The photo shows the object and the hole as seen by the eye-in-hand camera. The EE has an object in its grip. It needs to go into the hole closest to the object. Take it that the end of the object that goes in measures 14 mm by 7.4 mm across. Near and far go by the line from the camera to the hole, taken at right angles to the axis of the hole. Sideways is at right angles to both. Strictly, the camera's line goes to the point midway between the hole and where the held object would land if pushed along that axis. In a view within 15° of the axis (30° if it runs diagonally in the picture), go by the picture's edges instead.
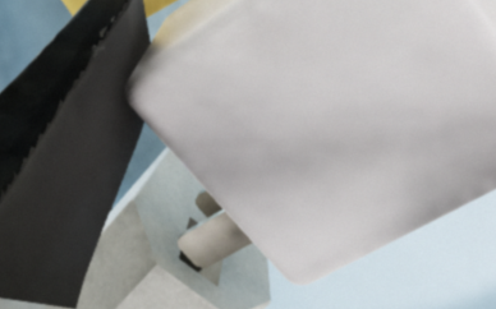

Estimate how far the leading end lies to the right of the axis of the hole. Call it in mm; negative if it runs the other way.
-3
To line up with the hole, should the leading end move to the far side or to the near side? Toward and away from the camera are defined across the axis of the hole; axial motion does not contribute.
Far side
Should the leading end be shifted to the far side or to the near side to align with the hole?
Far side
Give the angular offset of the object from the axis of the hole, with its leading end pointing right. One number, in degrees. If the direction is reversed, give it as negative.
-14
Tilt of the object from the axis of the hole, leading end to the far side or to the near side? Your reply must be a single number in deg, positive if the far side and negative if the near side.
+6
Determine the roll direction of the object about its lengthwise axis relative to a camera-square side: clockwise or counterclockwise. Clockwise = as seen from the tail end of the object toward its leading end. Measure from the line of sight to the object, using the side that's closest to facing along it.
Counterclockwise
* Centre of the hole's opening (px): (203, 250)
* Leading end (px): (196, 232)
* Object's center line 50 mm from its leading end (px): (440, 91)
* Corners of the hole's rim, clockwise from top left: (189, 216), (226, 243), (217, 287), (178, 258)
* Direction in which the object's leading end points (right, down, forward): [-0.74, 0.45, 0.50]
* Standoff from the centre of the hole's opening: 4 mm
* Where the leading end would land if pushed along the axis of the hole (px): (182, 247)
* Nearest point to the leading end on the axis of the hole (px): (217, 236)
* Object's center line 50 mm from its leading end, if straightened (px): (393, 20)
